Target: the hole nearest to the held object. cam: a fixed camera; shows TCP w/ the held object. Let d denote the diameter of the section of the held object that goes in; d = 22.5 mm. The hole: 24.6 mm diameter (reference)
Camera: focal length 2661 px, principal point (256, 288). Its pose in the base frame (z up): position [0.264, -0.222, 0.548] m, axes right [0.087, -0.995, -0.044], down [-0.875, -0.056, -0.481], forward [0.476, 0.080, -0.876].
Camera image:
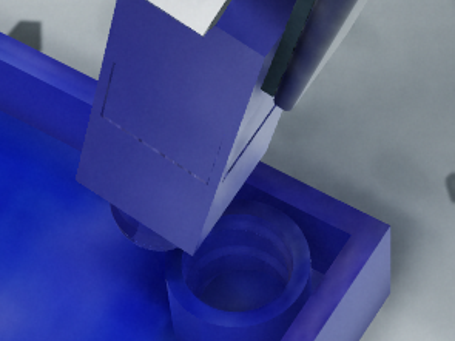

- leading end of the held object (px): (157, 208)
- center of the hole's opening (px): (237, 262)
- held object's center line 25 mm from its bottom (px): (171, 165)
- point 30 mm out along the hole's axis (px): (230, 193)
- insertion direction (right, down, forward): [0.04, 0.48, 0.88]
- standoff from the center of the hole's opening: 7.8 mm
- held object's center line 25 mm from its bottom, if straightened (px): (148, 149)
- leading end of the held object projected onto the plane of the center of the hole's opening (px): (160, 226)
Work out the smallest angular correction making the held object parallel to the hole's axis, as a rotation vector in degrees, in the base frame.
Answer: [-12, 8, 0]
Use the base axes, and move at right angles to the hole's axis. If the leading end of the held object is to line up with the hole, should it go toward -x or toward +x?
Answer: -x
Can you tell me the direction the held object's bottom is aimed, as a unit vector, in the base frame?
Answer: [0.13, 0.20, -0.97]
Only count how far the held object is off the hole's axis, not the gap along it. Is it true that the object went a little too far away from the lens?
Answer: Yes
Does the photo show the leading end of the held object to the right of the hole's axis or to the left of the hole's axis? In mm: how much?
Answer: 16.1 mm left
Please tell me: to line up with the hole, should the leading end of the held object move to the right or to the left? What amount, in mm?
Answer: 16.1 mm right
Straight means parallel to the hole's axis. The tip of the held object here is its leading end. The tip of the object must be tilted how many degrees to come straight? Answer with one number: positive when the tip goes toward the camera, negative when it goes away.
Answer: +10°
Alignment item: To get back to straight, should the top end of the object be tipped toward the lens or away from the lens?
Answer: The top end should be tipped 10° away from the lens.
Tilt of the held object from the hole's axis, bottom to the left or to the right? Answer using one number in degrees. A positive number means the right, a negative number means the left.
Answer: -10
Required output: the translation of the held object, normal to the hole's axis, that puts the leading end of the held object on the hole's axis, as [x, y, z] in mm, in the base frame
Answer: [-8.2, -18.2, 0.0]
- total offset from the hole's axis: 19.9 mm
